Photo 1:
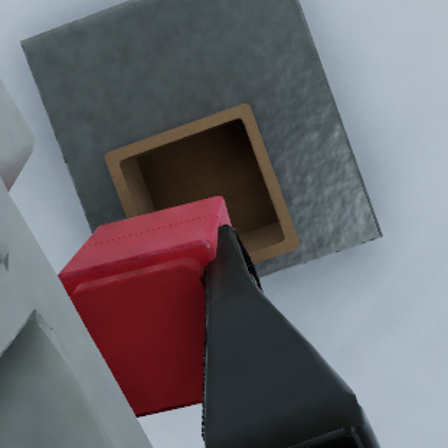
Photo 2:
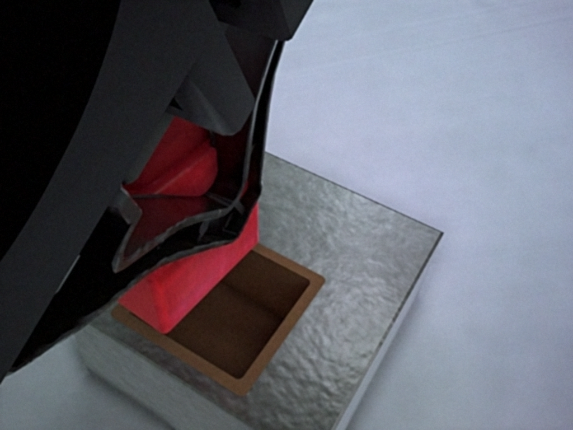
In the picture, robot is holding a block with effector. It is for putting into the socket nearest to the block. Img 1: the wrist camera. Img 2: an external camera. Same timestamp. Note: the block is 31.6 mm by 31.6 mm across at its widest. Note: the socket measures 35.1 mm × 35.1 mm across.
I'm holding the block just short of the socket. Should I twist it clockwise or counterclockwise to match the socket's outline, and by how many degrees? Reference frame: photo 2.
Counterclockwise, 5 degrees.
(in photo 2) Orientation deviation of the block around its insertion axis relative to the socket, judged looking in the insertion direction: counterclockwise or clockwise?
clockwise
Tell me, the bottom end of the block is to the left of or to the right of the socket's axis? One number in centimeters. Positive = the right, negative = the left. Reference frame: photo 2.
-1.3
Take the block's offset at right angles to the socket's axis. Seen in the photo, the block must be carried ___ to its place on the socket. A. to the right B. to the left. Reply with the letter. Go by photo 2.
A
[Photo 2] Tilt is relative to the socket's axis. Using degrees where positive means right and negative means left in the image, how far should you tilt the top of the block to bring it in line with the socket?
3°
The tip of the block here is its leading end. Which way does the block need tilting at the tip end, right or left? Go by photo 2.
Left
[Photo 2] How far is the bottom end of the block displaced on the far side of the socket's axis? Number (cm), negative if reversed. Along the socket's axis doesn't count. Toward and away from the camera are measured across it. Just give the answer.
-0.3
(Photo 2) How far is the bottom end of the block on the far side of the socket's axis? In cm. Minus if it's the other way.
-0.3
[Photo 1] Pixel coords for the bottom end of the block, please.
(176, 273)
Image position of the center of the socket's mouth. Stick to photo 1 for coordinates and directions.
(201, 200)
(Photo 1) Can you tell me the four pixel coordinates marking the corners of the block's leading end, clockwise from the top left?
(95, 226), (222, 194), (257, 320), (131, 350)
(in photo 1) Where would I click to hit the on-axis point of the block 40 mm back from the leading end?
(149, 342)
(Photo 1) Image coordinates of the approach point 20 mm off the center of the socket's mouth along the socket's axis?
(195, 216)
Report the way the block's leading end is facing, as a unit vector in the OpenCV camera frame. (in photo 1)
[0.08, -0.11, 0.99]
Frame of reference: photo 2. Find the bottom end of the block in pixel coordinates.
(163, 250)
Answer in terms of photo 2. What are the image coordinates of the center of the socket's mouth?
(222, 295)
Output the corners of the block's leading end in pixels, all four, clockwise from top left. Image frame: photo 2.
(61, 261), (161, 182), (260, 240), (164, 336)
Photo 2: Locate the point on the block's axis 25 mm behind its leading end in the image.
(146, 169)
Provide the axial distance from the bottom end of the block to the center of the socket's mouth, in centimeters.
2.4 cm
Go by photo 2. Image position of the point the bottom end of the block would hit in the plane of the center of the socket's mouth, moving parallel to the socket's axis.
(171, 308)
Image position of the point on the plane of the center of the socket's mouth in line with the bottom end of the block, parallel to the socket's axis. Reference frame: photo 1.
(185, 248)
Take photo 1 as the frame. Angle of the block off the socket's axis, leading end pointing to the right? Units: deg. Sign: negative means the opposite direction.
1
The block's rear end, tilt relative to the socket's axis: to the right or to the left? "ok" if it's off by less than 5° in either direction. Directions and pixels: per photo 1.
ok
